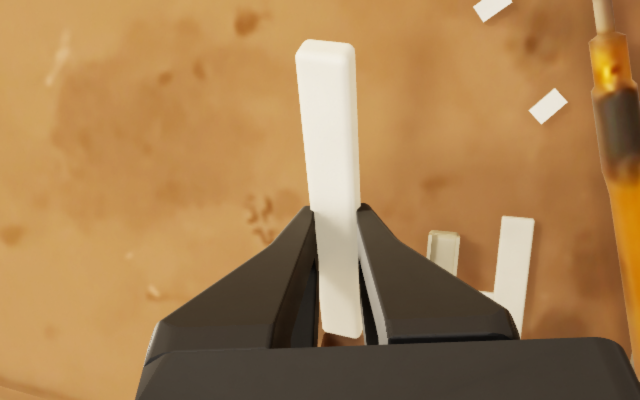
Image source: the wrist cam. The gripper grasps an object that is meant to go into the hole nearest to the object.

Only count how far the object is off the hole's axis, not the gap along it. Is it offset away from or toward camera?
Toward
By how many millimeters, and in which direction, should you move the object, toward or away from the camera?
3.4 mm away from the camera
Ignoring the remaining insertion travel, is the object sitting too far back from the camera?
No.
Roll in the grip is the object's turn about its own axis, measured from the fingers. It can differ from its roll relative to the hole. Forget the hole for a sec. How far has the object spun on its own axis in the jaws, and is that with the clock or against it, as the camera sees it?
18 degrees with the clock
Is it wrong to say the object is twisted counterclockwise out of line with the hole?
Yes
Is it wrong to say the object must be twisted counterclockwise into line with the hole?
No
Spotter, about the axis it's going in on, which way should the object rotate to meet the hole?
Counterclockwise
